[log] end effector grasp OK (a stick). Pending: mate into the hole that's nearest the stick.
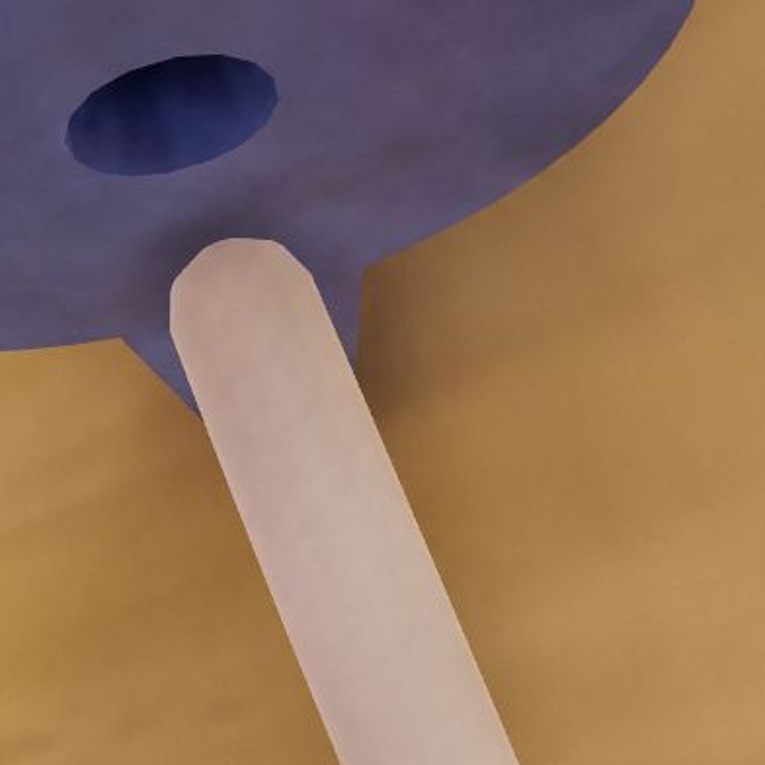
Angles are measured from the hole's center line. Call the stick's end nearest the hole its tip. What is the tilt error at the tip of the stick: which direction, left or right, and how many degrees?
Left, 7°
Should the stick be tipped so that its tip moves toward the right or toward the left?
Its tip should move toward the right.
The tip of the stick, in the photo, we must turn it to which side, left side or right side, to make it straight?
right
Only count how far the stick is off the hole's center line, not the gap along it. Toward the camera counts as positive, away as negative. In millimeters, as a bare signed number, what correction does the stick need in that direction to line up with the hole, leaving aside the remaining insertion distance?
9
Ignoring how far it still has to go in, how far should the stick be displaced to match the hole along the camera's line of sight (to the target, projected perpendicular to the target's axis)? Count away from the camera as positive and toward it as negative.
-9 mm
